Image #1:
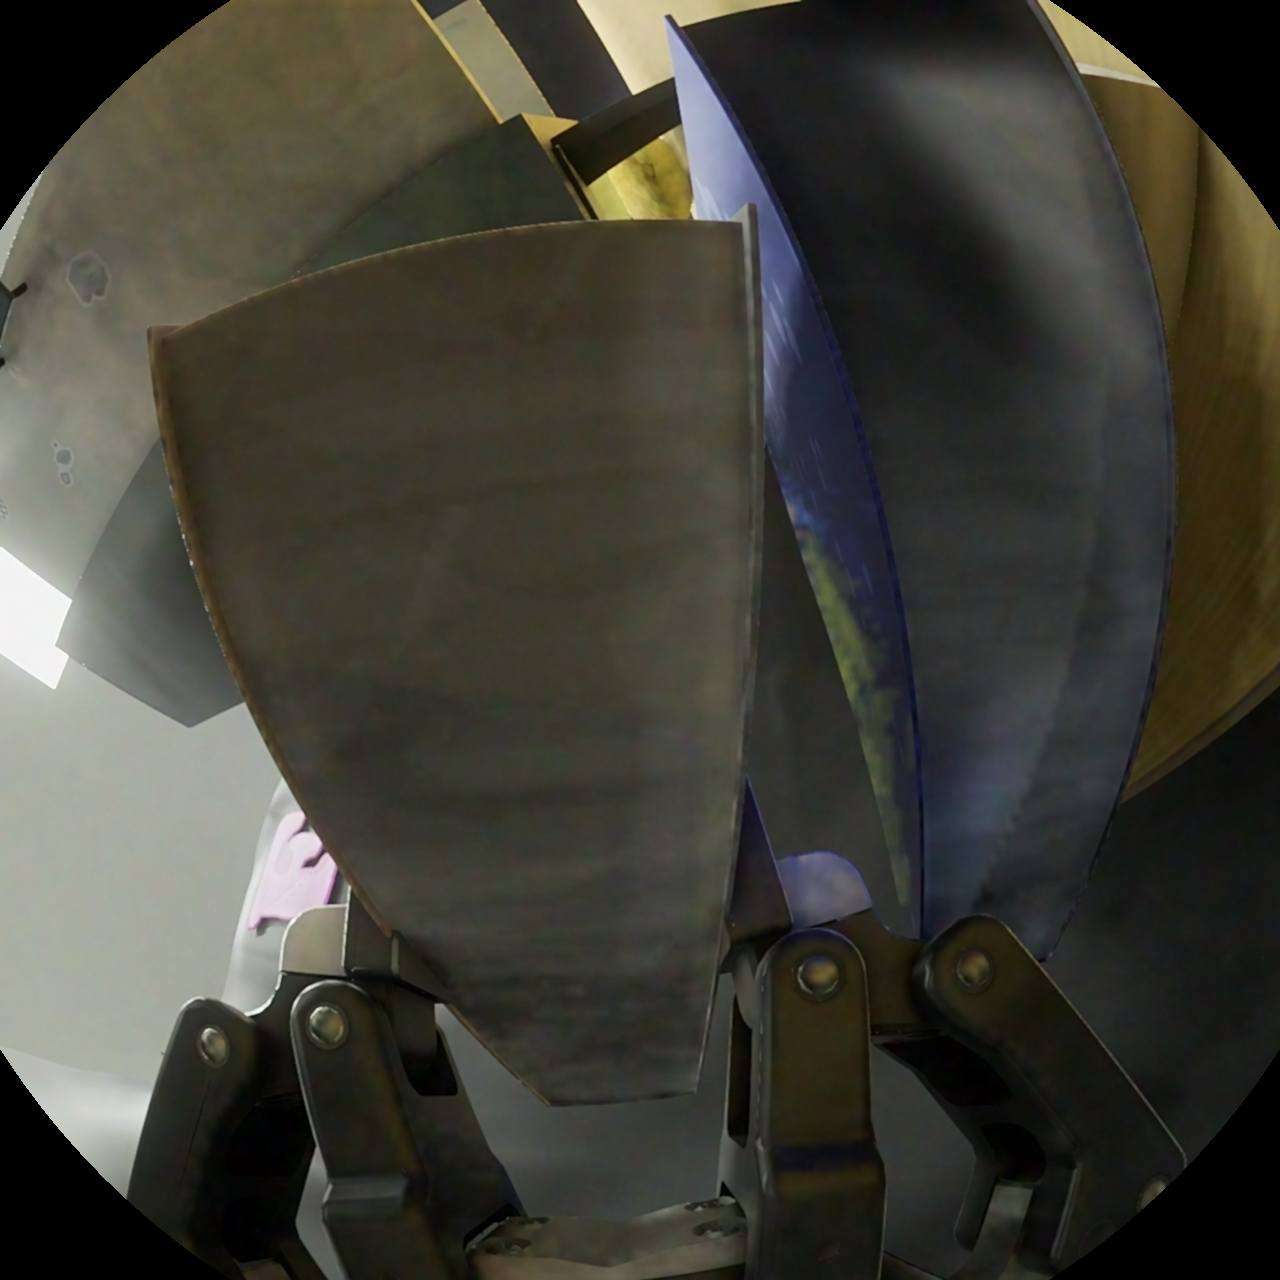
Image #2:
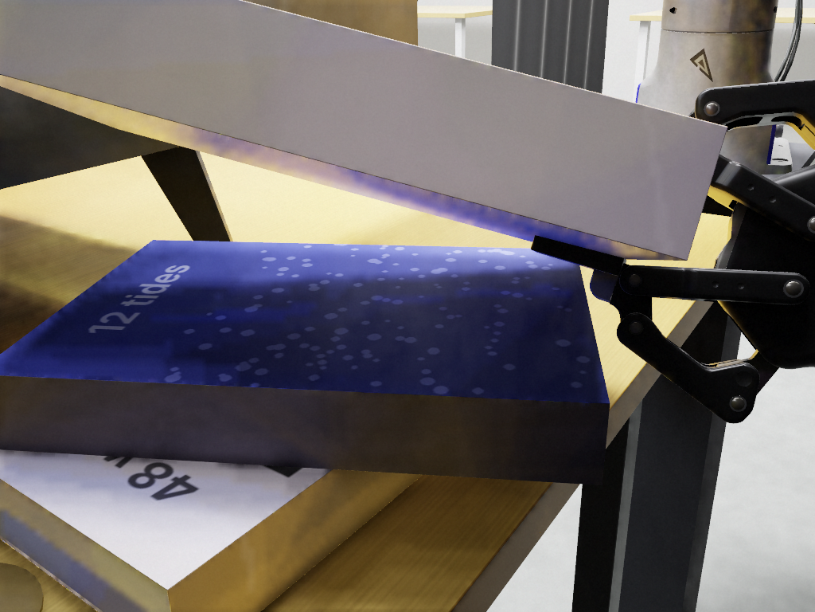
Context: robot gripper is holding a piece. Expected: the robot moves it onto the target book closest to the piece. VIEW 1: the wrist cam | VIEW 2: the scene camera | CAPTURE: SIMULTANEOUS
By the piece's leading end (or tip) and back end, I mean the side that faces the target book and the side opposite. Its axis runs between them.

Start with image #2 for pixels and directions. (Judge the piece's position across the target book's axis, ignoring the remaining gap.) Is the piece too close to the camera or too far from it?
Too close
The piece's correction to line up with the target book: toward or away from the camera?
Away
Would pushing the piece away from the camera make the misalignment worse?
No
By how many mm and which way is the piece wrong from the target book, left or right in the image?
2.4 mm right
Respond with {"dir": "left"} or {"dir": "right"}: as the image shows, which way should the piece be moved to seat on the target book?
{"dir": "left"}
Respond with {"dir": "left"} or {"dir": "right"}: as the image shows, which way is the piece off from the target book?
{"dir": "right"}
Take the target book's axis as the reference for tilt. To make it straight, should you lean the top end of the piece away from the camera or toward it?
toward
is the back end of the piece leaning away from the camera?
yes
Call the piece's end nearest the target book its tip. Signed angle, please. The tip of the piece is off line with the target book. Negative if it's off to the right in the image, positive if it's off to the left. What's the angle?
18°
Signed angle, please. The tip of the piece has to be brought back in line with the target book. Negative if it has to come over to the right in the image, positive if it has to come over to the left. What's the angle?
-18°
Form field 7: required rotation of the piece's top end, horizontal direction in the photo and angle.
Left, 18°
